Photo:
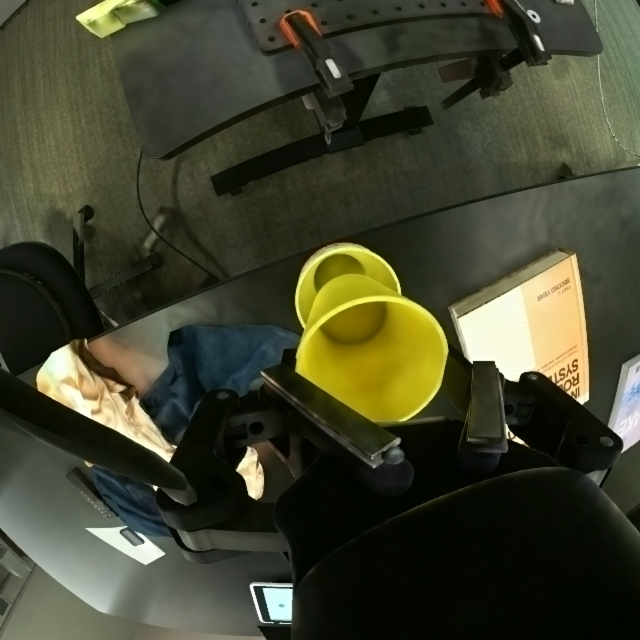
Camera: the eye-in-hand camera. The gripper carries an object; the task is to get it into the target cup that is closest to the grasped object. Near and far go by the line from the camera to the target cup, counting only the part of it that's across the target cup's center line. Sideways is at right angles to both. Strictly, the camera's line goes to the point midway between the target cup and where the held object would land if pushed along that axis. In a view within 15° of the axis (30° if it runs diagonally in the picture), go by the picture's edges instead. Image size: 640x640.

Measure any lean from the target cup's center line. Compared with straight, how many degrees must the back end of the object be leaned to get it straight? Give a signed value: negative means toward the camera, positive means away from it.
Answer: -5°
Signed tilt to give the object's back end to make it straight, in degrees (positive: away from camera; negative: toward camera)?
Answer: -5°
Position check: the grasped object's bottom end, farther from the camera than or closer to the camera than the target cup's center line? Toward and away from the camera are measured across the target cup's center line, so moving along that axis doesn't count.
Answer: farther
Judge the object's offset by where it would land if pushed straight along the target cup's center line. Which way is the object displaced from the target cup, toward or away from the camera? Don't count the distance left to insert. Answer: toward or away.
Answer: away
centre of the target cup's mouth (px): (349, 301)
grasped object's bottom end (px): (350, 310)
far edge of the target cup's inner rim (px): (366, 344)
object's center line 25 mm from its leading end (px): (356, 324)
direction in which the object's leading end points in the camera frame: [-0.05, -0.39, 0.92]
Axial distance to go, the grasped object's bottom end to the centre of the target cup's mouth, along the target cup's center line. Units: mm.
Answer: Can't tell exactly at this size: probably 0 to 16 mm. A closer look would help.
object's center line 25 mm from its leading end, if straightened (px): (355, 321)
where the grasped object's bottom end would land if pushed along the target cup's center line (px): (350, 309)
